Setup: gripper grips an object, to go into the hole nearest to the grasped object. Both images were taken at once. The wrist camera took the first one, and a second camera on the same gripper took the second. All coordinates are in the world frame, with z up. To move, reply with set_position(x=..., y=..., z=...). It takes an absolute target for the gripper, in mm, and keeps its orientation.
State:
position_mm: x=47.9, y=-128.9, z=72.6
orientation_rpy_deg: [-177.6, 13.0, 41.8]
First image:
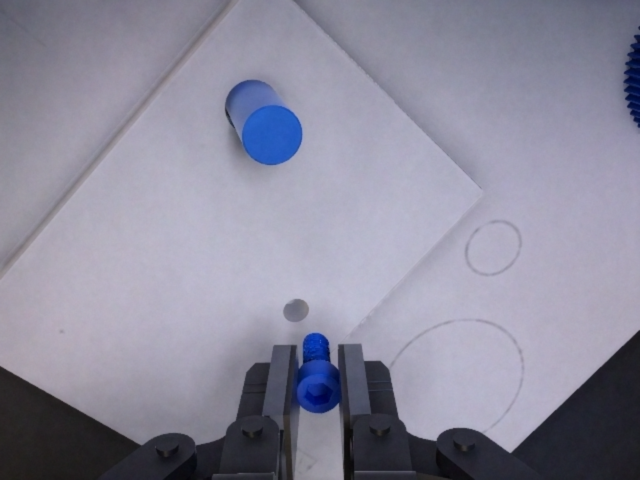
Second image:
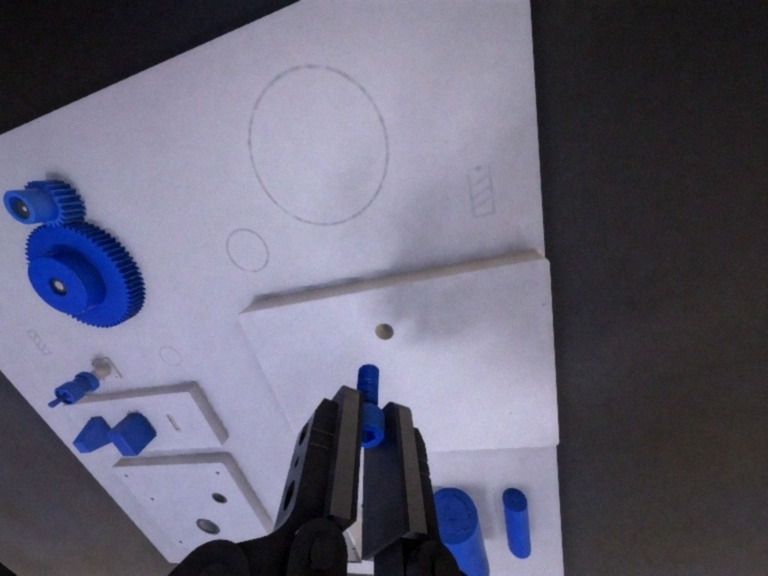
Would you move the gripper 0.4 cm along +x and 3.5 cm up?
set_position(x=51.9, y=-128.9, z=107.6)
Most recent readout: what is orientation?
[-177.6, 13.0, 41.8]
